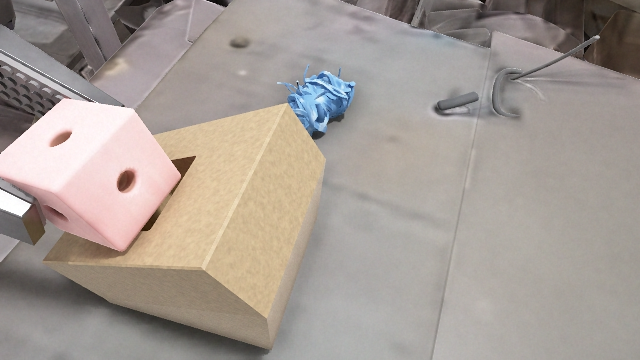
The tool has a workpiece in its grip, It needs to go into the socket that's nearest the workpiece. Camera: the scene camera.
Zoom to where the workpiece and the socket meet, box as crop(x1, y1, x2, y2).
crop(10, 110, 260, 360)
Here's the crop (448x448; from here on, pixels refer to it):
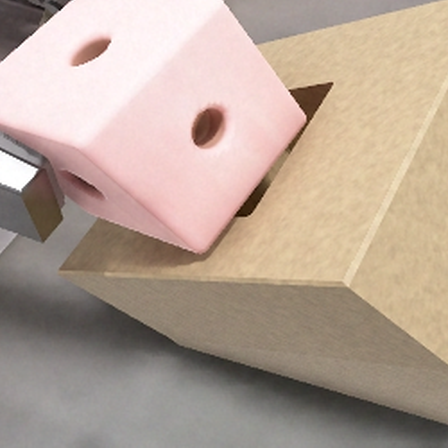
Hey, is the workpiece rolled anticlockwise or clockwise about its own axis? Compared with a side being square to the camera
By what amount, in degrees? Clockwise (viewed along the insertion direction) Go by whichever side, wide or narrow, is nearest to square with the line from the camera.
anticlockwise, 19°
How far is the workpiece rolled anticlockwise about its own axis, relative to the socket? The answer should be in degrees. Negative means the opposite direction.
-7
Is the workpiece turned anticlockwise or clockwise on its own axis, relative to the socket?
clockwise
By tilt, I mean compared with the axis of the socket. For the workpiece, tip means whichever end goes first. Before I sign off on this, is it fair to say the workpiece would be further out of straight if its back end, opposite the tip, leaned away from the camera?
No
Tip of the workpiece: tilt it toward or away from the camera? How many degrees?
Toward, 15°
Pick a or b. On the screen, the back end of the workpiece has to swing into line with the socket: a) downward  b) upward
a
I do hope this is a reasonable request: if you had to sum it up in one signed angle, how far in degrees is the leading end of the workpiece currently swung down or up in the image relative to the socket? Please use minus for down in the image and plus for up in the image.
-6°
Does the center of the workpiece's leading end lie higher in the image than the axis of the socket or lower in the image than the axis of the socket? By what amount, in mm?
lower, 6.7 mm
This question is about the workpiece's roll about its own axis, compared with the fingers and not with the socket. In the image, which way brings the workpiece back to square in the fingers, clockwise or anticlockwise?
anticlockwise
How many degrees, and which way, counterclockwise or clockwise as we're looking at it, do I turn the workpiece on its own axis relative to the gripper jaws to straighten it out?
5 degrees counterclockwise
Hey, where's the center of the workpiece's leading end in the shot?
[201, 166]
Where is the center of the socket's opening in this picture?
[243, 150]
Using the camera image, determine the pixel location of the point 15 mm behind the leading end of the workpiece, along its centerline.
[148, 112]
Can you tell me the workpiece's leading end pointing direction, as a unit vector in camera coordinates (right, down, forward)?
[0.21, 0.64, 0.74]
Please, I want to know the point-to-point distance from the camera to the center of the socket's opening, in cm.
14.6 cm
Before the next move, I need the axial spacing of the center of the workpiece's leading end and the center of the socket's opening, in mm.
4.3 mm
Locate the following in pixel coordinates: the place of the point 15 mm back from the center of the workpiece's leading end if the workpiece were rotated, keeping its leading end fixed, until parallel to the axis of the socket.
[132, 112]
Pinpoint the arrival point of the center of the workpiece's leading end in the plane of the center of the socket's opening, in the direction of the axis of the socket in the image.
[220, 180]
